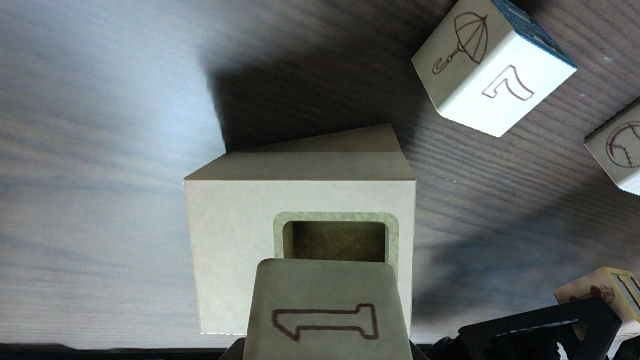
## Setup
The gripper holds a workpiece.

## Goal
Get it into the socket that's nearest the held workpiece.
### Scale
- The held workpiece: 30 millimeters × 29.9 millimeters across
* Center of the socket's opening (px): x=335, y=270
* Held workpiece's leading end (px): x=322, y=304
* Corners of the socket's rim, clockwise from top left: x=281, y=220, x=389, y=221, x=387, y=318, x=286, y=315
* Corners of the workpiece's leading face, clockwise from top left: x=256, y=256, x=396, y=261, x=376, y=343, x=259, y=339
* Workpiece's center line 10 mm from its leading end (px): x=322, y=342
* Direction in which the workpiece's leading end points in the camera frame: [-0.01, -0.58, 0.81]
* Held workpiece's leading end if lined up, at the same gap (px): x=328, y=329
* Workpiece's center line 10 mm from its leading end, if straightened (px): x=318, y=329
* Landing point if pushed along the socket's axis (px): x=331, y=250

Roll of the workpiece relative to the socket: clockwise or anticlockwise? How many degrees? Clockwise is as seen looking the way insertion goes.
Clockwise, 6 deg

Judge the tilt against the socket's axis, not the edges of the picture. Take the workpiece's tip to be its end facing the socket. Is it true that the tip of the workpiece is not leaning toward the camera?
No

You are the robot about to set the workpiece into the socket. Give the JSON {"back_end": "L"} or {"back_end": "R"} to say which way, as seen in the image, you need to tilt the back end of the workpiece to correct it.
{"back_end": "L"}

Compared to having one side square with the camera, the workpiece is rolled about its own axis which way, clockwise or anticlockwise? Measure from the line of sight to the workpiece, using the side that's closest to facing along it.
Clockwise

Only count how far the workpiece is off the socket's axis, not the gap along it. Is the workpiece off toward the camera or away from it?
toward
